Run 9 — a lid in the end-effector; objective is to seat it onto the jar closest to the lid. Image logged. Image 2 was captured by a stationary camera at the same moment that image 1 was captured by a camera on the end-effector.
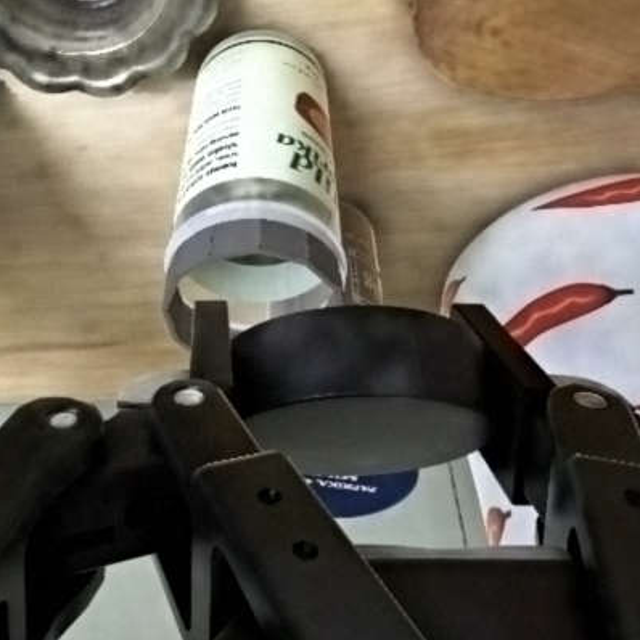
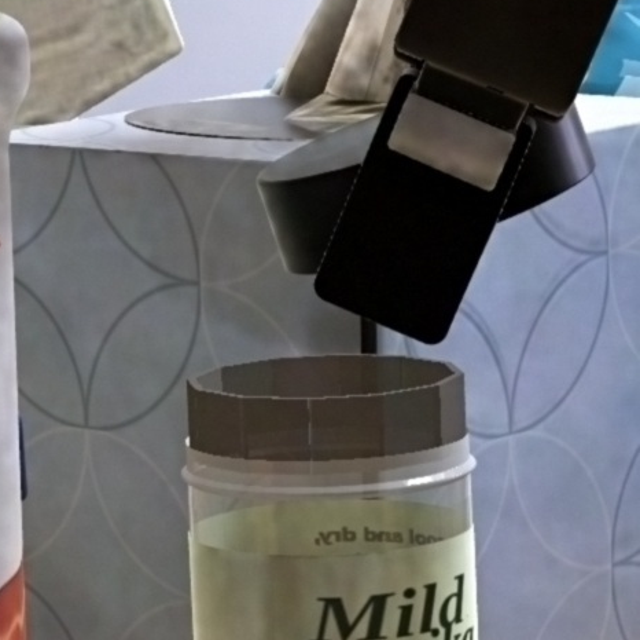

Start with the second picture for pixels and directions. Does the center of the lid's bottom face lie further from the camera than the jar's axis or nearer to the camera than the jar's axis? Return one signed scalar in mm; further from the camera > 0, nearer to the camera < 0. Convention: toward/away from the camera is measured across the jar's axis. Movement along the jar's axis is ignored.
-20

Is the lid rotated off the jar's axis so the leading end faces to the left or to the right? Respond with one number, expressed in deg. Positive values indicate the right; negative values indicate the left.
+16.6

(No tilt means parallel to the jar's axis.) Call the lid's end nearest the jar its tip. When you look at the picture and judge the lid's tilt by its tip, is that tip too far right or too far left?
The tip is too far right.

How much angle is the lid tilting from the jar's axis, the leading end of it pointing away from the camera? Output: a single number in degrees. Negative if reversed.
+2.2

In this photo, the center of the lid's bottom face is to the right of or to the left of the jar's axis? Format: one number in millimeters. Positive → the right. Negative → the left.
+19

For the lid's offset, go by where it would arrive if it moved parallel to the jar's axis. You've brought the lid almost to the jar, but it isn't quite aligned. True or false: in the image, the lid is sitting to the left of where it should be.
False
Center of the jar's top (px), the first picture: (253,315)
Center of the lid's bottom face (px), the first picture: (346,360)
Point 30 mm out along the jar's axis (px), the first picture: (250,426)
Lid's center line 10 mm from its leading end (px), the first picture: (352,412)
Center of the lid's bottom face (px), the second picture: (440,216)
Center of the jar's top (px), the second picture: (324,375)
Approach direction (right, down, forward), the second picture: [0.05, 0.99, 0.15]
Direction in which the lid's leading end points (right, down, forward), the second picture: [0.33, 0.93, 0.16]
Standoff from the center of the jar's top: 28 mm
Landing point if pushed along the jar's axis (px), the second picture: (446,391)
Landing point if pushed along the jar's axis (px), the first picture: (336,258)

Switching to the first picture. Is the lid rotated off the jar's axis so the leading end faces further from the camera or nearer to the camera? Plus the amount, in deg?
16.7° nearer

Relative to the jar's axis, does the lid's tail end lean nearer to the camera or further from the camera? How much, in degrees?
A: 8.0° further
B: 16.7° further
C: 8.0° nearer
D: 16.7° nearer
B
